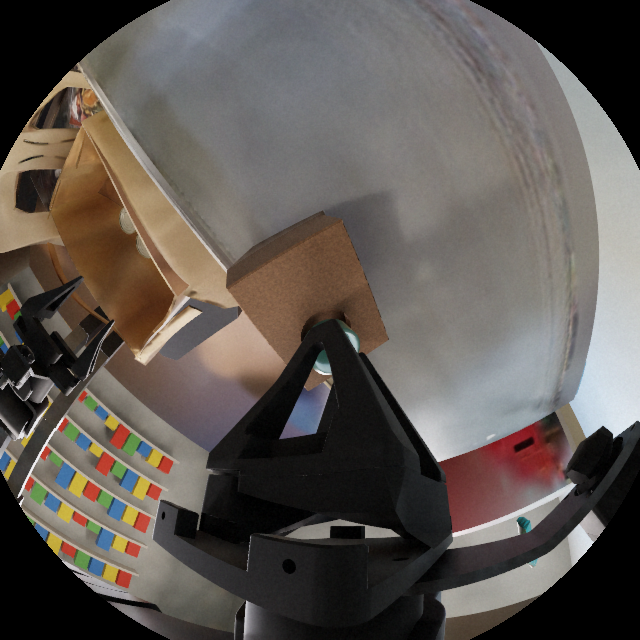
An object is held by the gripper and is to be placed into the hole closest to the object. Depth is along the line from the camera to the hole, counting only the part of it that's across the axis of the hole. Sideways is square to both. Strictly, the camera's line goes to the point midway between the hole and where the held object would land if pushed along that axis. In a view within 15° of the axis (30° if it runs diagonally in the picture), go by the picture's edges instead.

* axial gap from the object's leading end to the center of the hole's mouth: 4.9 mm

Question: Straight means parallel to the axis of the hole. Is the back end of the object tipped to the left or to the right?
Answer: right
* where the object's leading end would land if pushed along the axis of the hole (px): (324, 337)
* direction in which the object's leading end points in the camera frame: [-0.38, -0.41, 0.83]

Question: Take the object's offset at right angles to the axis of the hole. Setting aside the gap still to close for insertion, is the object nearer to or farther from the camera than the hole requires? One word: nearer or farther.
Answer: farther
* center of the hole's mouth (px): (326, 333)
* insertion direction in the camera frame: [-0.33, -0.46, 0.83]

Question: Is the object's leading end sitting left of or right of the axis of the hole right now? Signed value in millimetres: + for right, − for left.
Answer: -2.5

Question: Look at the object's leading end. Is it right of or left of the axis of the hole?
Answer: left
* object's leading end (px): (327, 342)
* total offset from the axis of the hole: 2.9 mm
